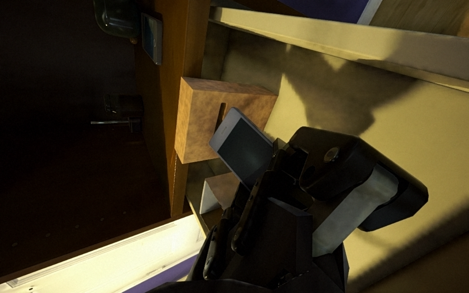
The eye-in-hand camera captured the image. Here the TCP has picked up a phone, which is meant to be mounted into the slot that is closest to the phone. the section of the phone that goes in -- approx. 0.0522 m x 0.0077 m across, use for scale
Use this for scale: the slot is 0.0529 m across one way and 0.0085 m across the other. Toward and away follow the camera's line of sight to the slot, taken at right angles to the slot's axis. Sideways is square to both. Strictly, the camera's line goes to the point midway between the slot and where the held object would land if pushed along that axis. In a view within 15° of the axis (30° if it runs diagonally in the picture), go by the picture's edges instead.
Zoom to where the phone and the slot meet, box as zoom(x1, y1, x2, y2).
zoom(170, 50, 300, 180)
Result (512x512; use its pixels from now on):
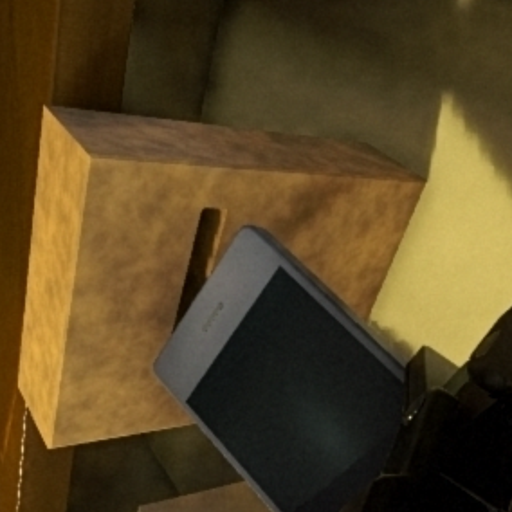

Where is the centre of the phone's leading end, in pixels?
[201, 297]

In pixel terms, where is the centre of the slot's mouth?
[194, 290]

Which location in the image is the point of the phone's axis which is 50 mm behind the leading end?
[324, 424]

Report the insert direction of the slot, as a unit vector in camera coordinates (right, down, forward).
[-0.51, -0.60, 0.62]

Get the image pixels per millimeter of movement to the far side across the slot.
2.5

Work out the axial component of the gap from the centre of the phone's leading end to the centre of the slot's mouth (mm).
13.8 mm

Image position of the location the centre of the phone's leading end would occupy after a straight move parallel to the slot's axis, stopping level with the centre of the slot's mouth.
[179, 272]

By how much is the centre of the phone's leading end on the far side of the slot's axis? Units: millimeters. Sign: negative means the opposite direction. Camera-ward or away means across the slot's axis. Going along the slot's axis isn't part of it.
-9.0

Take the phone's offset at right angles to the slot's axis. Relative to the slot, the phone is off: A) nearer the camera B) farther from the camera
A

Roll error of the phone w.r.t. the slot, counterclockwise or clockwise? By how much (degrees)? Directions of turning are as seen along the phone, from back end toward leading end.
clockwise, 17.0°

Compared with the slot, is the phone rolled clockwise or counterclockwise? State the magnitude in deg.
clockwise, 17.0°

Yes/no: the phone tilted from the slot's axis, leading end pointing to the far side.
no

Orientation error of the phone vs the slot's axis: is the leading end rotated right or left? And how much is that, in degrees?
left, 2.6°

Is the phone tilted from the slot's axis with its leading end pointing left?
yes
